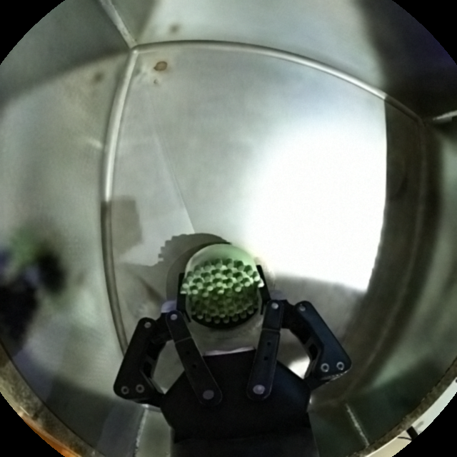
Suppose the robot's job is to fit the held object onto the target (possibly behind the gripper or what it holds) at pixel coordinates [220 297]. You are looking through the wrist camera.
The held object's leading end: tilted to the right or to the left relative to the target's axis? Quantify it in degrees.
left, 2 degrees
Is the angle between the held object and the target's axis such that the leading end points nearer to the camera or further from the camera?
nearer
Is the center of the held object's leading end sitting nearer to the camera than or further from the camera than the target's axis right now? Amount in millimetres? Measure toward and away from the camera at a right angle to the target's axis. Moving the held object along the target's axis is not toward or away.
nearer, 33 mm
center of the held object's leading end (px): [220, 272]
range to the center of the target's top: 19.8 cm
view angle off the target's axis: 30 degrees
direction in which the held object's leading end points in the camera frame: [-0.07, -0.41, 0.91]
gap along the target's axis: 11 mm
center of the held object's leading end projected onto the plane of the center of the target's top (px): [220, 267]
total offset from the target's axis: 33 mm
